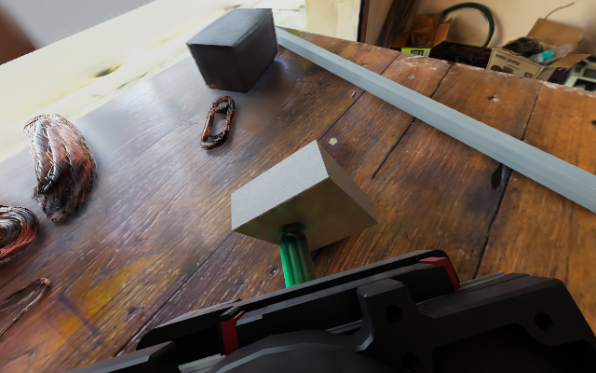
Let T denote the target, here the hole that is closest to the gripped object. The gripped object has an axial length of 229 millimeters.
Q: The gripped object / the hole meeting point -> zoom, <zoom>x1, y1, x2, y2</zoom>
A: <zoom>230, 190, 330, 290</zoom>
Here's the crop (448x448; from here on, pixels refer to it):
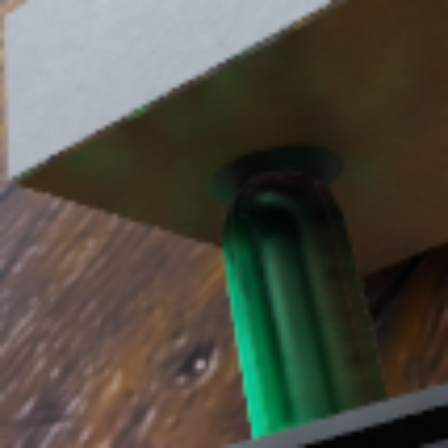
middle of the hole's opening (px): (276, 177)
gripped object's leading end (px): (273, 183)
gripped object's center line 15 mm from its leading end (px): (292, 278)
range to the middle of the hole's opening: 15.2 cm
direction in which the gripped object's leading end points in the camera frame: [-0.21, -0.79, 0.58]
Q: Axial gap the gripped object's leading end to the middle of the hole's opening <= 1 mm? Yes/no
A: yes
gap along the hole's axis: 0.6 mm
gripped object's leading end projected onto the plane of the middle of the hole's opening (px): (272, 179)
